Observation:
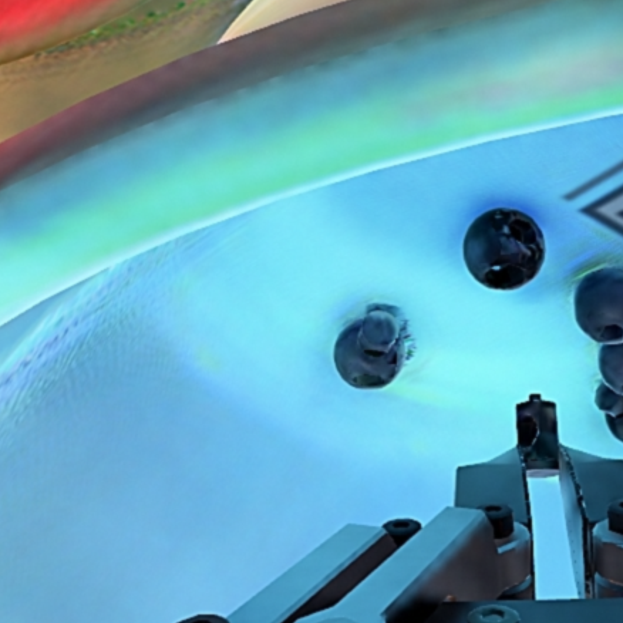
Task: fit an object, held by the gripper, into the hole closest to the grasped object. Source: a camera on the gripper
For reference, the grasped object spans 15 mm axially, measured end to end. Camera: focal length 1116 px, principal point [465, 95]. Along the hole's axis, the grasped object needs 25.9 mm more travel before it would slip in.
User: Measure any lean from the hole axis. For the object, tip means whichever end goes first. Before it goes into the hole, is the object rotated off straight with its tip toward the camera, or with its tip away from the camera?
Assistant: It's rotated with its tip toward the camera.
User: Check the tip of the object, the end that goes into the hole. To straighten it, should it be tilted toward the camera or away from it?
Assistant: Away from it
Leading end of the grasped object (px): [535, 394]
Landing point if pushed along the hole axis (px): [527, 284]
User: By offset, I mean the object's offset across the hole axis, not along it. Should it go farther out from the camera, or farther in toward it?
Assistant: Farther in toward the camera, 4 mm.
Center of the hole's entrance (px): [505, 276]
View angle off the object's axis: 76°
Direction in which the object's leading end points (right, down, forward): [-0.03, -0.87, 0.49]
